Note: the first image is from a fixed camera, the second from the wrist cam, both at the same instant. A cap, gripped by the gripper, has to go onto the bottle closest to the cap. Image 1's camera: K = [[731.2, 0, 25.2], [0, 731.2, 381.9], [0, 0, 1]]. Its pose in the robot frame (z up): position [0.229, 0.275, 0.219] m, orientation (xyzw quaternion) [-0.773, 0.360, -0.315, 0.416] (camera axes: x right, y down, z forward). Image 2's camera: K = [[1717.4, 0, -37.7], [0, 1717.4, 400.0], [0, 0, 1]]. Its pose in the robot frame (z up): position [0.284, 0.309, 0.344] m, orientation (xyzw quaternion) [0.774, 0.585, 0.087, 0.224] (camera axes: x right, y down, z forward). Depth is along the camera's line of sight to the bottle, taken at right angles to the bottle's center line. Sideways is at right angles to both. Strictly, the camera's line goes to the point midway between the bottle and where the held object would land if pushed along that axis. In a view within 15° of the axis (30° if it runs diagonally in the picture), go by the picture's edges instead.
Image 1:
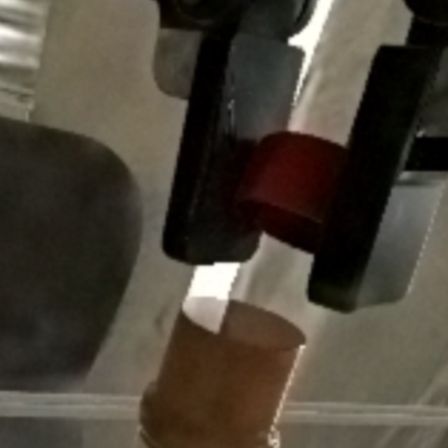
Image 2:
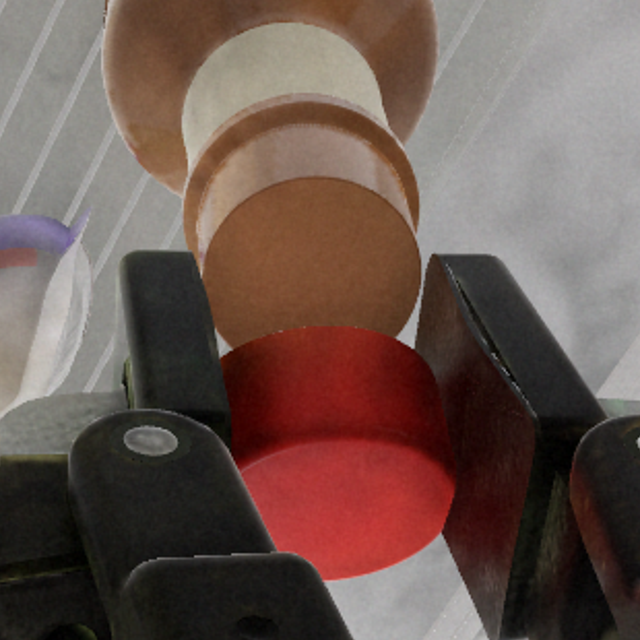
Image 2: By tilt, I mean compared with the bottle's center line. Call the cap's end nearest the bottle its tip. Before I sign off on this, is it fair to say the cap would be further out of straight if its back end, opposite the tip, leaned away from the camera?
Yes
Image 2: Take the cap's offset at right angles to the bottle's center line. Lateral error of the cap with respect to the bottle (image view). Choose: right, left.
Left
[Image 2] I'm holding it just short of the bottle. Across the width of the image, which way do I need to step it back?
To the right.
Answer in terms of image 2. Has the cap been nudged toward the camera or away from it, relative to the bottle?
Away from it
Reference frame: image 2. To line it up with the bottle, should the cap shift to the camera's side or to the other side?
the camera's side
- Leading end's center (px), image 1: (298, 232)
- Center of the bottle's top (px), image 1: (243, 321)
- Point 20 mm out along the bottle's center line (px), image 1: (282, 210)
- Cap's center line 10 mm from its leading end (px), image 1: (325, 178)
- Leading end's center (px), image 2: (308, 409)
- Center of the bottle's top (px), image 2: (310, 280)
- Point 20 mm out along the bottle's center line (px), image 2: (321, 363)
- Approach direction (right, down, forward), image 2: [0.13, -0.45, 0.88]
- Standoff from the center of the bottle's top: 16.1 mm
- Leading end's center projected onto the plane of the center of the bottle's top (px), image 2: (300, 339)
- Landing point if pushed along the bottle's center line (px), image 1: (266, 317)
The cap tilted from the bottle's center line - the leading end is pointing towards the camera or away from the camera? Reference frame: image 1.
Towards
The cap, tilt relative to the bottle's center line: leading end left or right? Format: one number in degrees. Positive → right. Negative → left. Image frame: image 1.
-7
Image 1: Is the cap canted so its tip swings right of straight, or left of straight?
Left
